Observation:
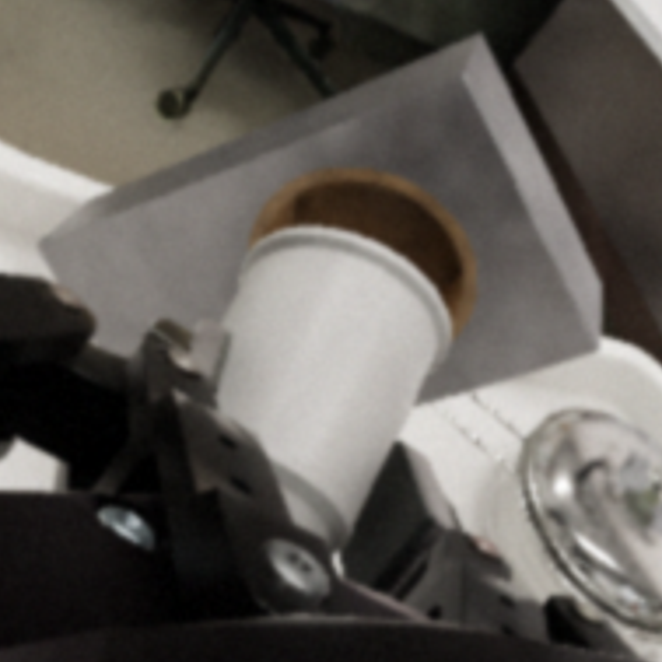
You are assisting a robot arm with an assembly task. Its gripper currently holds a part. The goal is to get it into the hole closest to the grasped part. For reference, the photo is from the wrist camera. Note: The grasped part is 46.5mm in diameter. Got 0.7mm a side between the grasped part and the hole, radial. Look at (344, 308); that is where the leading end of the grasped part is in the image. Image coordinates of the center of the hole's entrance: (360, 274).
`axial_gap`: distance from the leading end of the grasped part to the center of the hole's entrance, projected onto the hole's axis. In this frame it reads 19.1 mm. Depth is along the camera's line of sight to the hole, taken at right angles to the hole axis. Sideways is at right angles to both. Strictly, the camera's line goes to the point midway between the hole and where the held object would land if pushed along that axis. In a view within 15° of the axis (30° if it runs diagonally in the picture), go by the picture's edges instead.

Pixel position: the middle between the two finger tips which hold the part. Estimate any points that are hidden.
(282, 426)
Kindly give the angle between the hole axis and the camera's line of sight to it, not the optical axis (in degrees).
33
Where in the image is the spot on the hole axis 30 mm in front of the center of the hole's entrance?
(325, 345)
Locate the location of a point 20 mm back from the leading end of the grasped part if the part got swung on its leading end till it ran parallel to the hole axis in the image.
(318, 361)
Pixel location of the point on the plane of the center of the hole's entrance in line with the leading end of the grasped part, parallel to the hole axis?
(365, 265)
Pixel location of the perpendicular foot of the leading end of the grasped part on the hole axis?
(338, 317)
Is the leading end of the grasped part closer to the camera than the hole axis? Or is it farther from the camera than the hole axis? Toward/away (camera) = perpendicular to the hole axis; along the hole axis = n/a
Closer
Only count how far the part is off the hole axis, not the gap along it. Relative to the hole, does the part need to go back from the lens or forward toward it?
Back from the lens, 2.9 mm.
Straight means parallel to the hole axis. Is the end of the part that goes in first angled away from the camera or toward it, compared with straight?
toward
